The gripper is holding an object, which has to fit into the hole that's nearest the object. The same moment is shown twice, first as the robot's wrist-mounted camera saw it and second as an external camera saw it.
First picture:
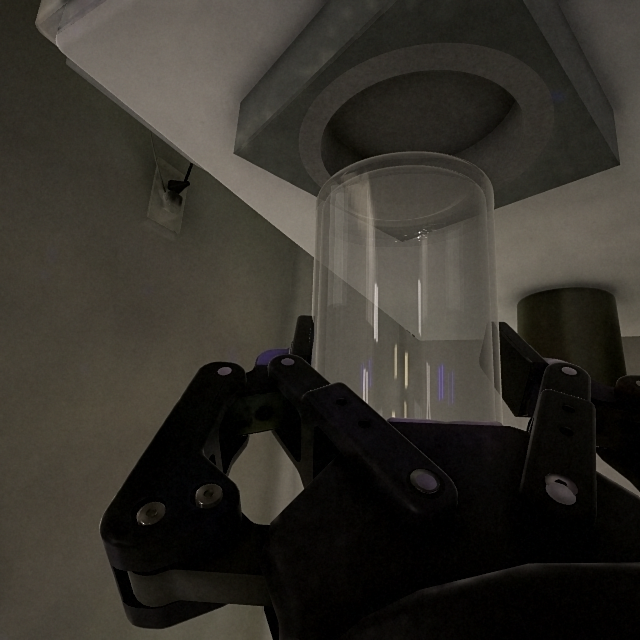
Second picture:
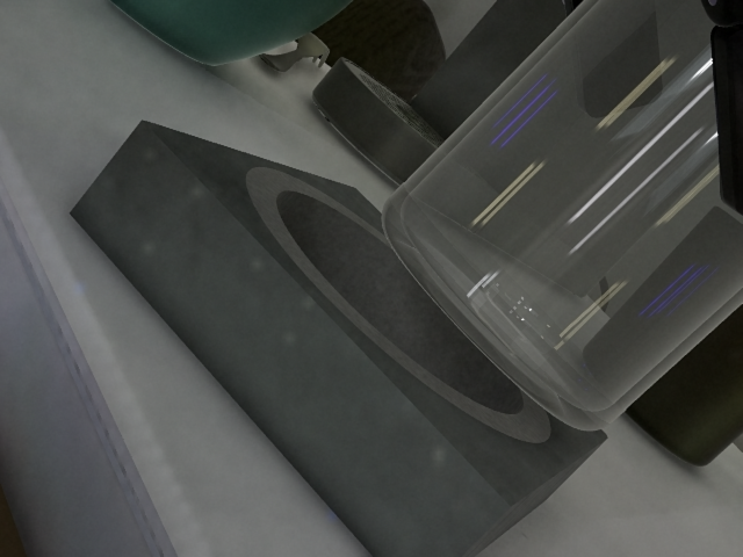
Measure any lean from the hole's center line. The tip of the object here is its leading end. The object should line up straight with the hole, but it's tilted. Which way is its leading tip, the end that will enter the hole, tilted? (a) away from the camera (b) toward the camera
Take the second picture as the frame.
b

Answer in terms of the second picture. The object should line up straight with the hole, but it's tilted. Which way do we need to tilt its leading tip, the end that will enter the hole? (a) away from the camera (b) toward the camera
a

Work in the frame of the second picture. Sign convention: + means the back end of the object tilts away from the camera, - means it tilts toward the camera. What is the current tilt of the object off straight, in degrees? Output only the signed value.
+4

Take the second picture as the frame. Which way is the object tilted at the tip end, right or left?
Left

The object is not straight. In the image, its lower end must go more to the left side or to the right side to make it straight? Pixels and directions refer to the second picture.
right

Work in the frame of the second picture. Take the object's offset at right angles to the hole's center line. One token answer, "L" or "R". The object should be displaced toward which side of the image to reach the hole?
L

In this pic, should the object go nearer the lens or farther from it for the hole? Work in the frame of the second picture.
Nearer
